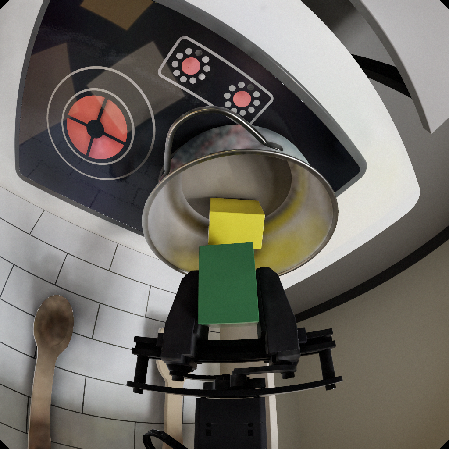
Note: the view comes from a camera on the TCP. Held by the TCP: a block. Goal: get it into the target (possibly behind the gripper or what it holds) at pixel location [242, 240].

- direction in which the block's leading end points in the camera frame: [-0.03, -0.86, 0.50]
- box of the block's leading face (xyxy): [199, 241, 252, 269]
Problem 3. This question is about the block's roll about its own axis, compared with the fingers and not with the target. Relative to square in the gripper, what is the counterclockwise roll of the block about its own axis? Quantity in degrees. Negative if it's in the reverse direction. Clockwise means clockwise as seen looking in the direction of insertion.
0
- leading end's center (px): [229, 257]
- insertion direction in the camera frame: [-0.02, -0.74, 0.67]
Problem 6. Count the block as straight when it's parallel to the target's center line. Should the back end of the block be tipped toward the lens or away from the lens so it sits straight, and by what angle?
Toward the lens, 12°
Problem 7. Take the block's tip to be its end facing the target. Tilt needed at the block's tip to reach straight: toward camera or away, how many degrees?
Away, 12°
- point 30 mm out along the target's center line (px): [246, 284]
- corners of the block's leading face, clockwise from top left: [199, 245], [252, 241], [252, 266], [211, 269]
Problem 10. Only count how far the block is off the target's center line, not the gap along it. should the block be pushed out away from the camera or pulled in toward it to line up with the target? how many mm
pushed out away from the camera, 2 mm
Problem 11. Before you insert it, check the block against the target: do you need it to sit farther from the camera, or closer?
Farther
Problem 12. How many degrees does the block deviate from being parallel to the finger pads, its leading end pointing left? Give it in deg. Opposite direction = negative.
0
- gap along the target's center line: 14 mm
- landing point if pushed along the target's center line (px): [228, 238]
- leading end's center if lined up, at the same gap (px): [243, 259]
